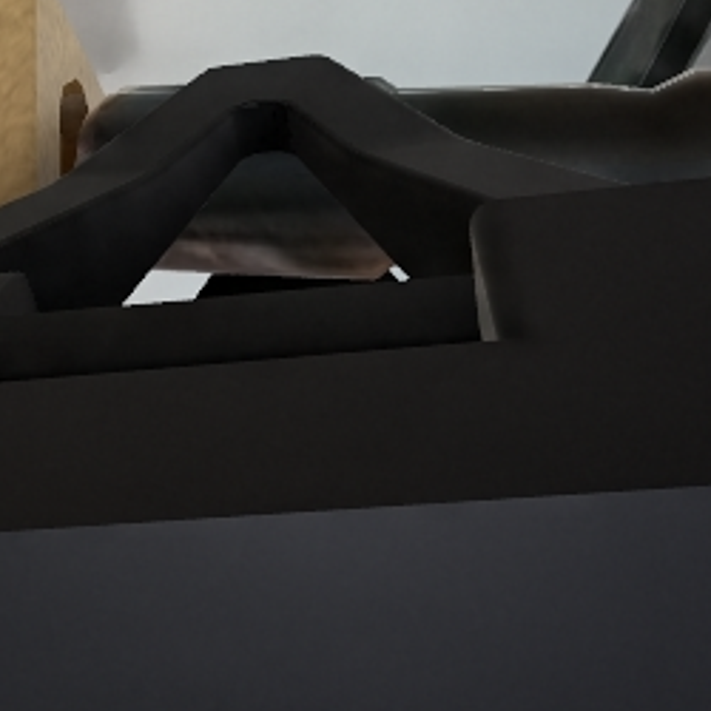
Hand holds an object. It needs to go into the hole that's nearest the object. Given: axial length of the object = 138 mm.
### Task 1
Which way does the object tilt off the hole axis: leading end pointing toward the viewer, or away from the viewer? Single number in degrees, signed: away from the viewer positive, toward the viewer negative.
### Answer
11.5

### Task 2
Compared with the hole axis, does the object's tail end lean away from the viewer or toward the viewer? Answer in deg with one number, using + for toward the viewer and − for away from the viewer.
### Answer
11.5

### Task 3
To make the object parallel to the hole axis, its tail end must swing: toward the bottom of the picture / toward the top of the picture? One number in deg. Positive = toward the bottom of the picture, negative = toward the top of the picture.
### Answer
-6.4

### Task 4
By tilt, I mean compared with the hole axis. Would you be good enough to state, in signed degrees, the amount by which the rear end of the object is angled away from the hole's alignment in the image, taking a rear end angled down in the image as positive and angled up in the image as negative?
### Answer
+6.4°

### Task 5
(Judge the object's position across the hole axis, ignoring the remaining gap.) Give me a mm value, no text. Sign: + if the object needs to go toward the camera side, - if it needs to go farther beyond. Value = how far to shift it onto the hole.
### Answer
-4.2

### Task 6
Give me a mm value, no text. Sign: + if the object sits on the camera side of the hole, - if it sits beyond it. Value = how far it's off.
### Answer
4.2

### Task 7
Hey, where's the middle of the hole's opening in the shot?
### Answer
(82, 180)

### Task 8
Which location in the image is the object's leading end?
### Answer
(94, 174)

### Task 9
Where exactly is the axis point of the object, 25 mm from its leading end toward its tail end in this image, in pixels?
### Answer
(301, 173)

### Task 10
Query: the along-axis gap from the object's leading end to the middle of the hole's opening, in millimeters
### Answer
2.3

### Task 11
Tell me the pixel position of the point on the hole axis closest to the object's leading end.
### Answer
(101, 177)

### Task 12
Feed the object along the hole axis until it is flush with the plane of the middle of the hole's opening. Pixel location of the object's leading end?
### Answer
(75, 177)
